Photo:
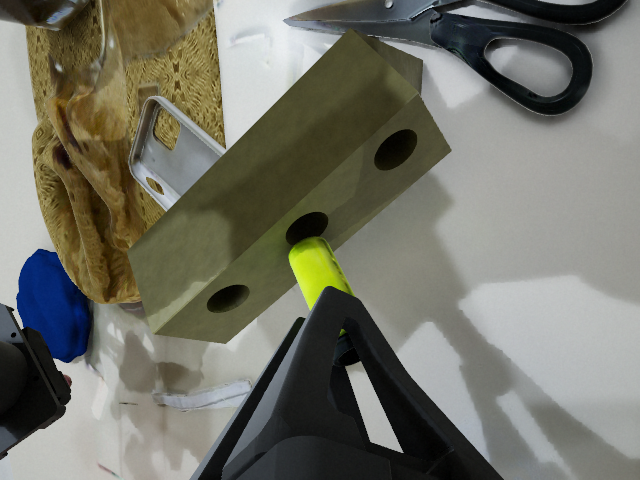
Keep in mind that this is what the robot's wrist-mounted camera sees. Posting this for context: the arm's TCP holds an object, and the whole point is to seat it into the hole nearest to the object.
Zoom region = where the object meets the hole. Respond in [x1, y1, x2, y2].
[190, 160, 440, 410]
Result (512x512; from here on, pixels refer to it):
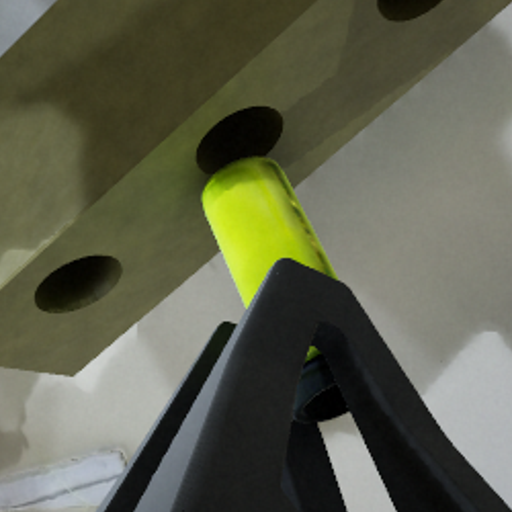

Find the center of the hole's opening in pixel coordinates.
(240, 141)

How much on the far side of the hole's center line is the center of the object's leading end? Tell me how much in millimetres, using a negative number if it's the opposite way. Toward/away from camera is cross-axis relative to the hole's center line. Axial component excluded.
9

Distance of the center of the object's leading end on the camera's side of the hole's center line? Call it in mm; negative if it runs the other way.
-9

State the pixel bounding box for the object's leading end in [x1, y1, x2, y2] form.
[199, 153, 279, 210]

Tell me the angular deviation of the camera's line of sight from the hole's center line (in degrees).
56 deg

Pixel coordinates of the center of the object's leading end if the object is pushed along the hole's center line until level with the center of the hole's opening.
(235, 174)

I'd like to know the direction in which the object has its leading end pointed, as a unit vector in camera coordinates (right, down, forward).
[-0.37, -0.74, 0.56]

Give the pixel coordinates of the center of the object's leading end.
(240, 182)

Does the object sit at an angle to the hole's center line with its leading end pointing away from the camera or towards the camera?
Away

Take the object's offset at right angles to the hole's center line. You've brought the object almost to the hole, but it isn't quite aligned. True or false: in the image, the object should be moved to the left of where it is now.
False

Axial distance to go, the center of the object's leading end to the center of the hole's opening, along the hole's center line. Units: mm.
2 mm

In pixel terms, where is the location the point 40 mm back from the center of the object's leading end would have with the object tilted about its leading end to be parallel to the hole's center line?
(341, 349)

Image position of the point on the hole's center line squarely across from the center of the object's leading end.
(245, 150)

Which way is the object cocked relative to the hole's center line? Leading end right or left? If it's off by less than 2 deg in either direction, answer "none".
Right
